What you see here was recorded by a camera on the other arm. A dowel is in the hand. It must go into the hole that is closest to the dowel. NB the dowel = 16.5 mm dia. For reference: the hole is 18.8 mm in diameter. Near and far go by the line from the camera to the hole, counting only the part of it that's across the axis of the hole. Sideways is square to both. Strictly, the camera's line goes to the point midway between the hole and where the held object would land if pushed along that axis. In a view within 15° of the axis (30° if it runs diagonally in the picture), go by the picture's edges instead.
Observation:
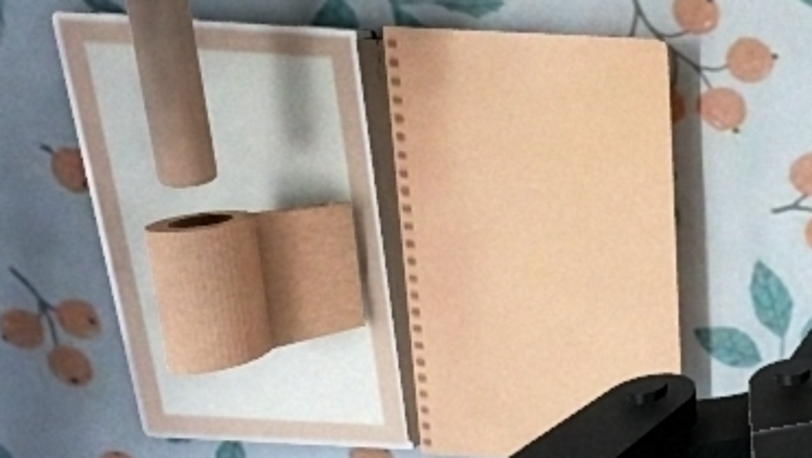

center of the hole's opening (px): (201, 220)
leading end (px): (189, 186)
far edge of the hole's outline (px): (200, 215)
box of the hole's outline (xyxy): [167, 214, 233, 227]
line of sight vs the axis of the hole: 77°
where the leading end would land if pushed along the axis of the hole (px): (195, 222)
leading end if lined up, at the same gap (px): (195, 185)

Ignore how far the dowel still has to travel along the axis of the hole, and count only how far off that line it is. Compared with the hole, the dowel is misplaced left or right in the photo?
Left

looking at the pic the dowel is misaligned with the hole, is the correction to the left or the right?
to the right

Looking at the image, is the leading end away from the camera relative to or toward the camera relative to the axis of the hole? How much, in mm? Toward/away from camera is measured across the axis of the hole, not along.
Unclear from this view: somewhere between 8.0 mm toward and 9.0 mm away. I'd look again from closer, or from another side.

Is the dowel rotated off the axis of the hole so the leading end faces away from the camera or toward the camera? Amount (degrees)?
away, 2°

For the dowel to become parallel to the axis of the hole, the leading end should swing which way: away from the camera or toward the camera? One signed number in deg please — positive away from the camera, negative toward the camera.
-2
